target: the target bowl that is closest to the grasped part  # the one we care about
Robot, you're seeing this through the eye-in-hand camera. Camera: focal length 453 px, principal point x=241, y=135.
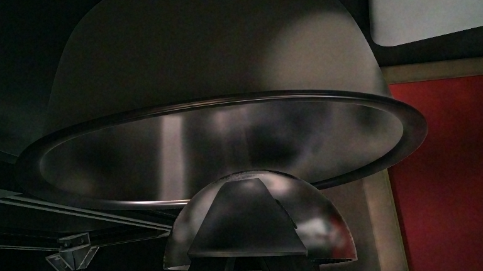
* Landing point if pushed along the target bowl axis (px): x=254, y=171
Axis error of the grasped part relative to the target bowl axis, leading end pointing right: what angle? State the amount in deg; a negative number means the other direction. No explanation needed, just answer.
4
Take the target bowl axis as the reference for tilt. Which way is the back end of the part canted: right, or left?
It's canted left.
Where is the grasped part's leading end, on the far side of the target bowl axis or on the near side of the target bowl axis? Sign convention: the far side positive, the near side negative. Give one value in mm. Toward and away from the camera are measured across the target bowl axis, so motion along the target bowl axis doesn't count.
5.1
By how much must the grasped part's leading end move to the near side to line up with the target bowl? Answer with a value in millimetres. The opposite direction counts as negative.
5.1
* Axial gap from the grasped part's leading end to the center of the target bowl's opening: 1.3 mm
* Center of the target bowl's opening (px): x=227, y=171
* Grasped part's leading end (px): x=255, y=174
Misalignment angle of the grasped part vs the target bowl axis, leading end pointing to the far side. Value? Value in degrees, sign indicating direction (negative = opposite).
1
